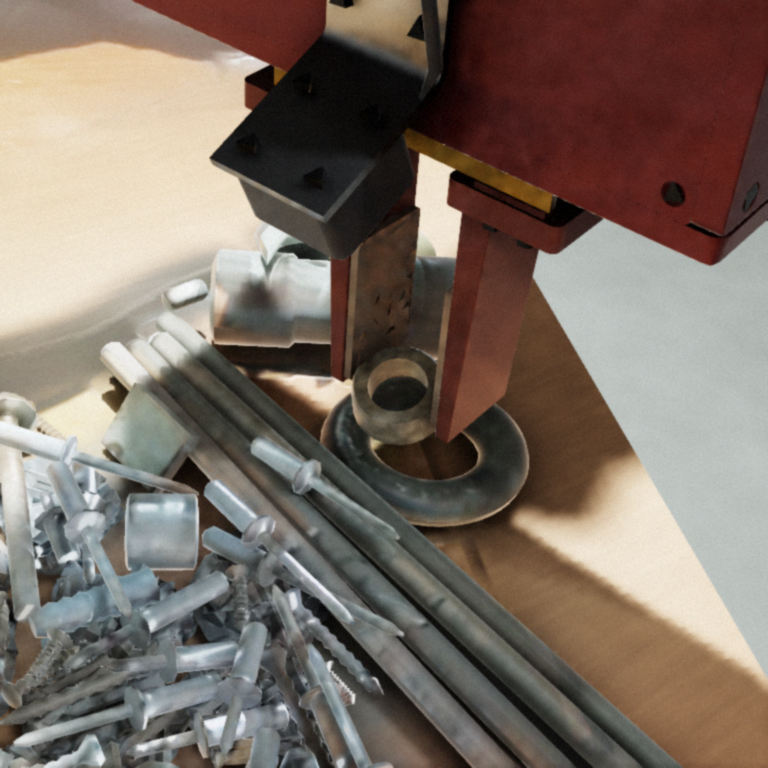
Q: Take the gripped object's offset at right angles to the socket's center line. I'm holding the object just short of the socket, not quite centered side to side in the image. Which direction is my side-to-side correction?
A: Rightward.
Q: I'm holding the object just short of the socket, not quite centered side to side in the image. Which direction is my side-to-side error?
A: Leftward.
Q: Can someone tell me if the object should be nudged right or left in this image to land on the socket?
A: It should be nudged right.
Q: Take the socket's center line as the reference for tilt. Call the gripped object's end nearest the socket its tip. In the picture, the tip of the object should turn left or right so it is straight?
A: left
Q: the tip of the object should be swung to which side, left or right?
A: left
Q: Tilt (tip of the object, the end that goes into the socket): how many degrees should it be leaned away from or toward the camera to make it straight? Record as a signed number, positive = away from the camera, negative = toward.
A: -25°
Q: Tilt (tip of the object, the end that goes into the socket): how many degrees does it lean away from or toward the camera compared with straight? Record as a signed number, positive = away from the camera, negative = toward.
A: 25°
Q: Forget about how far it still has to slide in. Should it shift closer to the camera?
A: No
